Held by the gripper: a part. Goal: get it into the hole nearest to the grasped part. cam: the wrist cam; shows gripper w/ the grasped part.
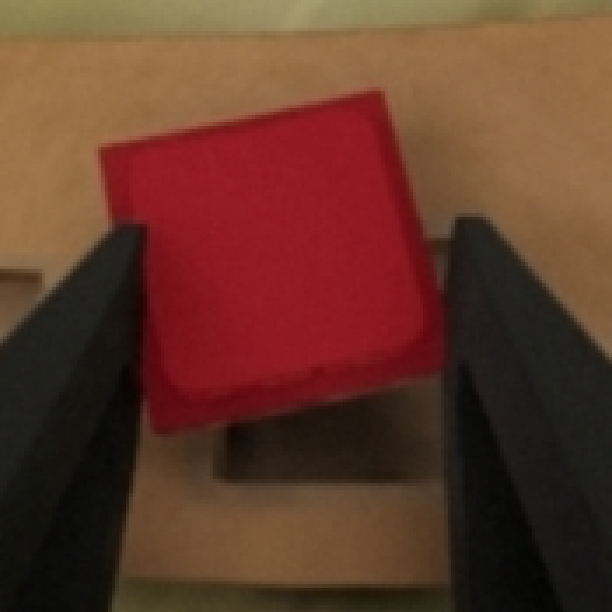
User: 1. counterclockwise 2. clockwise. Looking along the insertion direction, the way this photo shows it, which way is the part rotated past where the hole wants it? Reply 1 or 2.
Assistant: 1
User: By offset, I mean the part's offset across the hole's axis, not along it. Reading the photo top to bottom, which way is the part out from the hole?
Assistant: Toward the top
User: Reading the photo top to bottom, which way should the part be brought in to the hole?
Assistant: Toward the bottom
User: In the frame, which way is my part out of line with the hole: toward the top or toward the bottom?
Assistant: top
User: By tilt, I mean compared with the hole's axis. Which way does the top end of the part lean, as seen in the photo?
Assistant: Right
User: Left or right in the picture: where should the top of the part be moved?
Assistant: Left
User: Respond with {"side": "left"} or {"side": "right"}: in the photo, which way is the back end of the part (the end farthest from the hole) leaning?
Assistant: {"side": "right"}
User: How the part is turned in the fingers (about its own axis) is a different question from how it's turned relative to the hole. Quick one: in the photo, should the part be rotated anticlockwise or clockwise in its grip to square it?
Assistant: It should be rotated clockwise in its grip.
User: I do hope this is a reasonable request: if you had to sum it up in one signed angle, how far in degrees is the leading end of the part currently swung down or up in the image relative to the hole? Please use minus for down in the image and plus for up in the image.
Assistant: +3°
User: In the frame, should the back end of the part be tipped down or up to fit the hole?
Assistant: up
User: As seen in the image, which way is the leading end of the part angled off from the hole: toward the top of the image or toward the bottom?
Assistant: top
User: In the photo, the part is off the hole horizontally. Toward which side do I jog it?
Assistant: The right side
